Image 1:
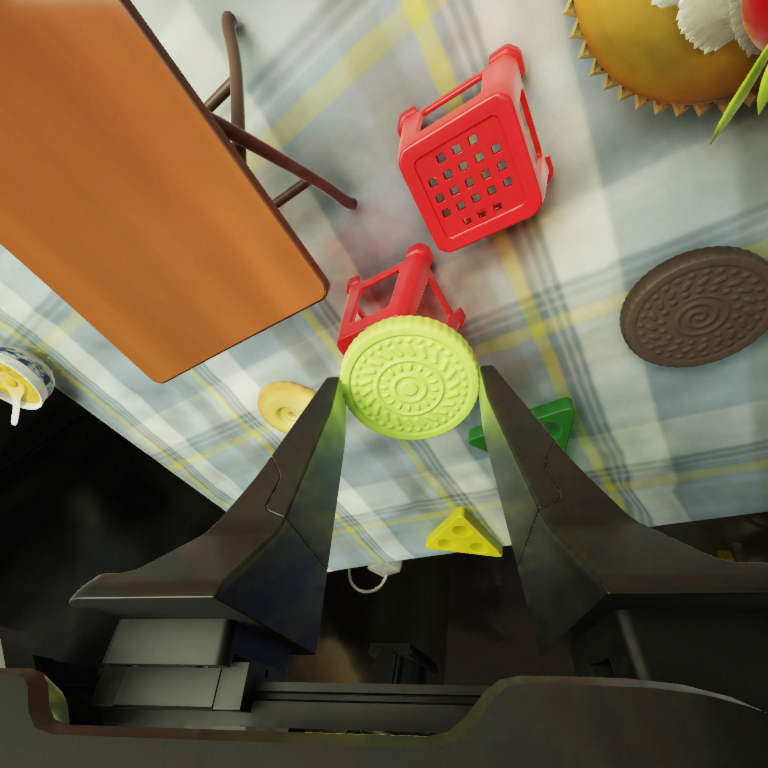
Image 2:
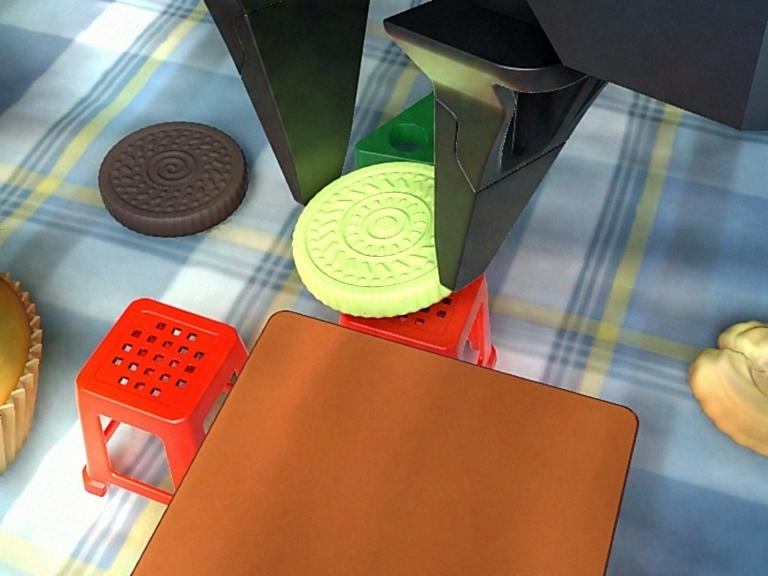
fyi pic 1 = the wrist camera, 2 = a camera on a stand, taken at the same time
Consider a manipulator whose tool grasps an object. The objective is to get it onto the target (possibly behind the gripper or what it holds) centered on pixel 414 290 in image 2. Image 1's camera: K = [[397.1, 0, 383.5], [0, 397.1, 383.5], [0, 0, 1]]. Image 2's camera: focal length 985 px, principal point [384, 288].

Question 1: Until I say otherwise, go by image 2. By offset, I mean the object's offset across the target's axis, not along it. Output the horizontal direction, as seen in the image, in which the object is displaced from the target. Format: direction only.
left

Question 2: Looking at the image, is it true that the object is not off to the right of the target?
Yes

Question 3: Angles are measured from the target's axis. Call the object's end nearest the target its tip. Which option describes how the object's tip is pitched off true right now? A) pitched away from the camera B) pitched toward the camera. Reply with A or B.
B

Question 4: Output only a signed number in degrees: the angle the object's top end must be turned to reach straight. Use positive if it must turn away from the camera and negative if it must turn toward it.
-2

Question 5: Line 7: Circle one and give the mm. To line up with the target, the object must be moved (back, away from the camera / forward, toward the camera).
Forward, toward the camera, 6.7 mm

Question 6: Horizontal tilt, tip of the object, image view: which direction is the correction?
Left
